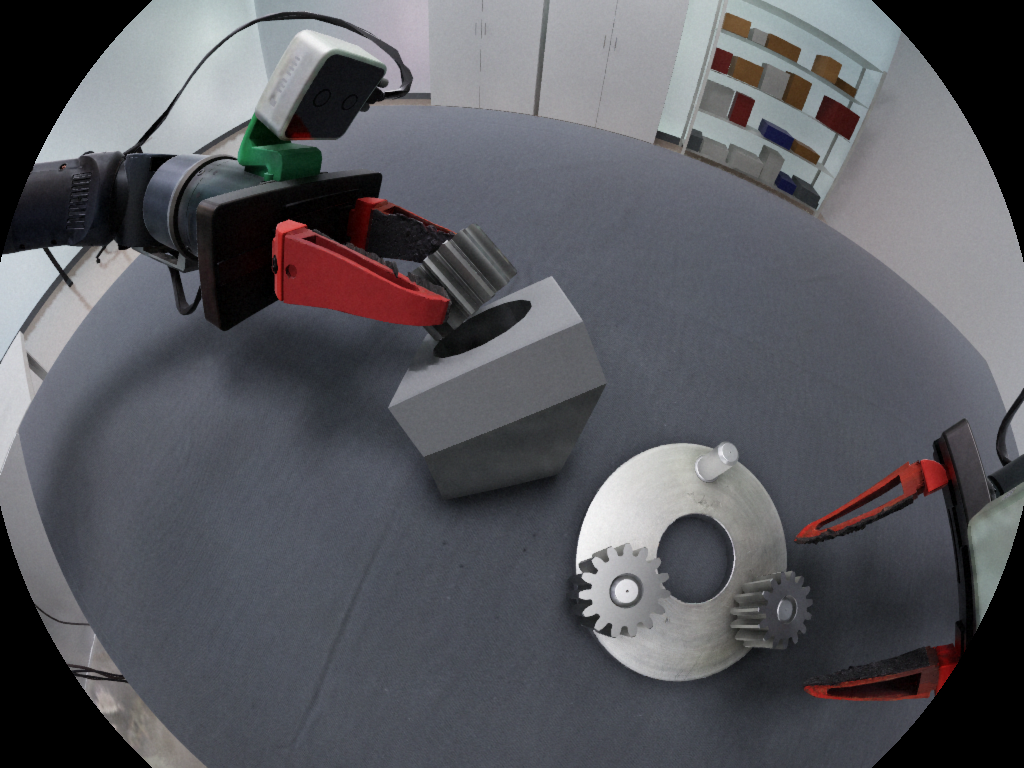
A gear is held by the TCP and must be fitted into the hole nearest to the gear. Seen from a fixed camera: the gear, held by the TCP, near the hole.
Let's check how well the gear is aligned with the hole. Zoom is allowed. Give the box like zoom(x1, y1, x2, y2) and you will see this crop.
zoom(400, 200, 590, 390)
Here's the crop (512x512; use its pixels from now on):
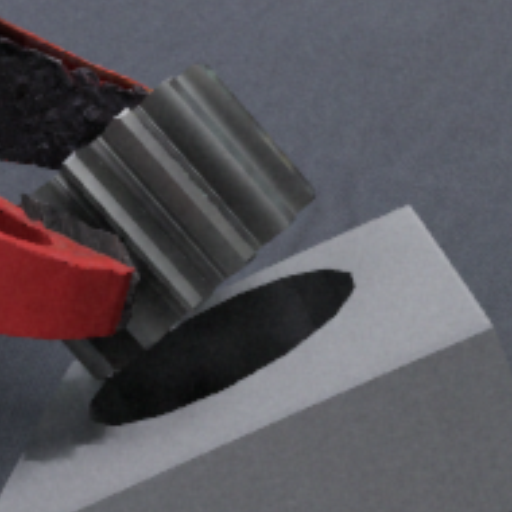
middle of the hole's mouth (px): [218, 341]
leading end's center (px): [206, 284]
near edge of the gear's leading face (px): [209, 298]
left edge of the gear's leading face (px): [98, 379]
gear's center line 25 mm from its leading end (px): [94, 158]
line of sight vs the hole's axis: 75°
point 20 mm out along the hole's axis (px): [157, 225]
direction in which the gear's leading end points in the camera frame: [0.64, 0.71, 0.30]
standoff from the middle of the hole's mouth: 9.0 mm
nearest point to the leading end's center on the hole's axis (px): [191, 290]
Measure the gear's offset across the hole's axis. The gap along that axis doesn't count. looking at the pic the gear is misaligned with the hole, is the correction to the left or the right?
to the left
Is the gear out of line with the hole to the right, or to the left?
right
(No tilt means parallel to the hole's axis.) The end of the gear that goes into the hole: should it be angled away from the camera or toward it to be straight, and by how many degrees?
Away from the camera, 8°
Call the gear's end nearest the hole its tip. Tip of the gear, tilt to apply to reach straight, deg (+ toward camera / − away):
-8°
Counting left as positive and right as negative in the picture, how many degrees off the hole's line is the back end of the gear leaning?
13°
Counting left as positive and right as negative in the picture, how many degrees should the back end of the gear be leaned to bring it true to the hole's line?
-13°
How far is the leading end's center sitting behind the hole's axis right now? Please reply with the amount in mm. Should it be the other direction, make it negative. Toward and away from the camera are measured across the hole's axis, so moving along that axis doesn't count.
-1.5
